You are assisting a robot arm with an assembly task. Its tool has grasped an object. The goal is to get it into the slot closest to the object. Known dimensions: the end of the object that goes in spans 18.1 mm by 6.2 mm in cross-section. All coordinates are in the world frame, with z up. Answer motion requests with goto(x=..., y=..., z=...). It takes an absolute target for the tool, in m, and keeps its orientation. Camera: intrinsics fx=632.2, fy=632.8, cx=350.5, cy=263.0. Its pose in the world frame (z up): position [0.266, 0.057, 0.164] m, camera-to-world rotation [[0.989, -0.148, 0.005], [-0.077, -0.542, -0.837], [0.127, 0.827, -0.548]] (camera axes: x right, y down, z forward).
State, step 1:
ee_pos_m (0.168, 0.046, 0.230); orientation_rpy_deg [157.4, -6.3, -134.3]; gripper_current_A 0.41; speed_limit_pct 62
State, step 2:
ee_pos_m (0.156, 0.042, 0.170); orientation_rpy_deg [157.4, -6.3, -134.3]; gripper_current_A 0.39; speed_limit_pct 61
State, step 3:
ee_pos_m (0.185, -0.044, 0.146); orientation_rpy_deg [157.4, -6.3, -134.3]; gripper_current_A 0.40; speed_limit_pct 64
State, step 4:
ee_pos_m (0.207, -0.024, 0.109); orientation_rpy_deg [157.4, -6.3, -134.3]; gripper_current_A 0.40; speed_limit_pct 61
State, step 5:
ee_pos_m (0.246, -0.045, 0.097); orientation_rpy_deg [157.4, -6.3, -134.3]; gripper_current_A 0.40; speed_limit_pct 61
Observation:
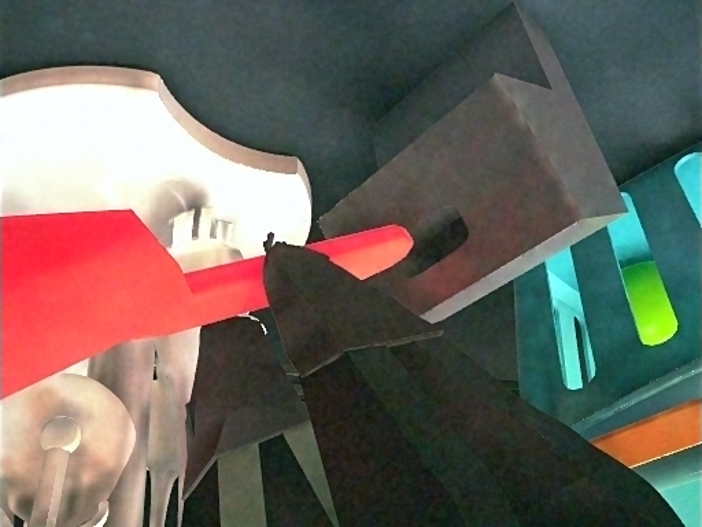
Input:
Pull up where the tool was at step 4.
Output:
(0.207, -0.024, 0.109)

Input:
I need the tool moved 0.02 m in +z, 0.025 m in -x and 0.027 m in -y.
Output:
goto(x=0.221, y=-0.072, z=0.117)

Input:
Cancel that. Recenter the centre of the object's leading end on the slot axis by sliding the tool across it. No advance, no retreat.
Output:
goto(x=0.252, y=-0.041, z=0.099)
